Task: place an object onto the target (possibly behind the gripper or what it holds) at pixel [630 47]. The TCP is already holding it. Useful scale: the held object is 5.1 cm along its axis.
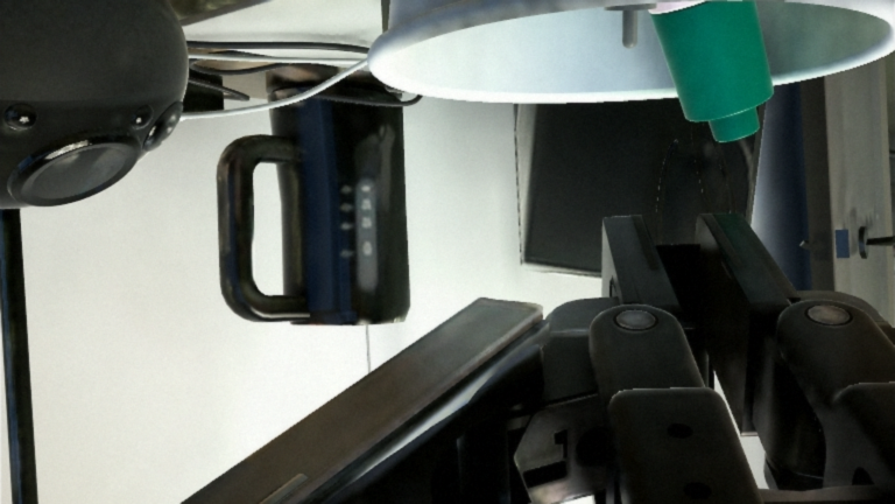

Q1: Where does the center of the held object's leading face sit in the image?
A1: (667, 246)
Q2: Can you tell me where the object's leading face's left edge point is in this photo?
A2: (632, 247)
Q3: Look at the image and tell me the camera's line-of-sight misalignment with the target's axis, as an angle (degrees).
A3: 79
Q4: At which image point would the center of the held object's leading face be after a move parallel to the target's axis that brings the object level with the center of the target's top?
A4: (658, 45)
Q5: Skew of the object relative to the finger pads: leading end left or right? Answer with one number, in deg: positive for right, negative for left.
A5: 0
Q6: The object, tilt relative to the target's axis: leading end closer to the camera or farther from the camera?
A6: Farther
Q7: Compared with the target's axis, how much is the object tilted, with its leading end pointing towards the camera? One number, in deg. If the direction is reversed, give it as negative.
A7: -3
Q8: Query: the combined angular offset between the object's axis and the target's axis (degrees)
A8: 3
